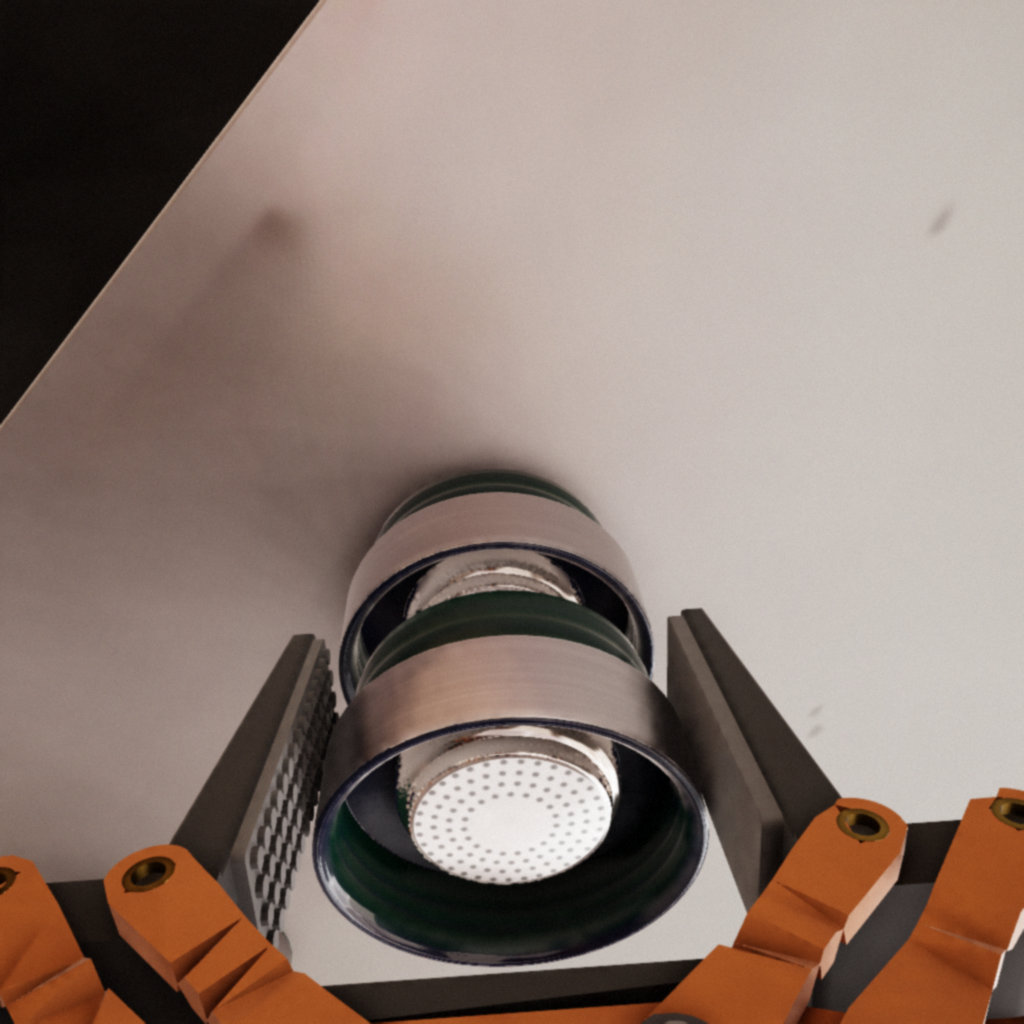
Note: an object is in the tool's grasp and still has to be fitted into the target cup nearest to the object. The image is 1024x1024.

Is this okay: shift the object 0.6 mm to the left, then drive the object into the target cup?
Yes. It's already straight, so go ahead.
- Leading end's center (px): [503, 701]
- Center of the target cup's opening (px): [498, 673]
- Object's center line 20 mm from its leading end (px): [507, 779]
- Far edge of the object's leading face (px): [510, 795]
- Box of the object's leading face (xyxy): [358, 588, 645, 796]
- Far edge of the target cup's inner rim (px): [506, 775]
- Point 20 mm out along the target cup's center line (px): [503, 743]
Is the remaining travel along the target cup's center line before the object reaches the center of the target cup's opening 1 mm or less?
No
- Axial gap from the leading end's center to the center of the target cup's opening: 8.4 mm
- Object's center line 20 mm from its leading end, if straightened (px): [509, 778]
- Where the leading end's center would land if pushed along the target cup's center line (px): [501, 673]
